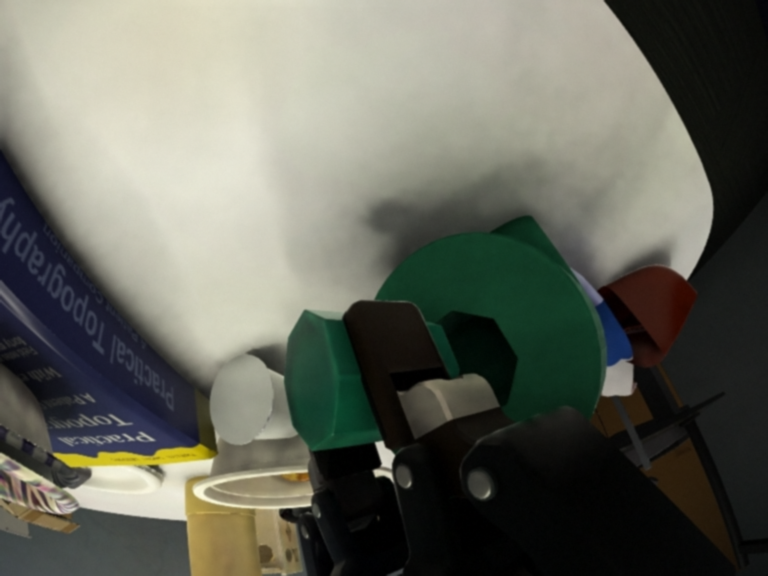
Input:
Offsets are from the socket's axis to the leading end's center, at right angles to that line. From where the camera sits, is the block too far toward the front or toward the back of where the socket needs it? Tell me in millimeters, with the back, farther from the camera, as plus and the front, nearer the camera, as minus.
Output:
+10.1 mm
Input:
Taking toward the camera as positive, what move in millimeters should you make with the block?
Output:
10.1 mm
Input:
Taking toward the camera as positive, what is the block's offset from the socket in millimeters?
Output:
-10.1 mm
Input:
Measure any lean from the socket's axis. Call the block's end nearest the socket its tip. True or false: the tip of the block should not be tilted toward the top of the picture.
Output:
False
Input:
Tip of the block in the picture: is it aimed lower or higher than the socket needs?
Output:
lower
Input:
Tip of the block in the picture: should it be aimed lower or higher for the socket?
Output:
higher
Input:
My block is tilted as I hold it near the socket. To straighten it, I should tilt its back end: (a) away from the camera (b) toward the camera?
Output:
b
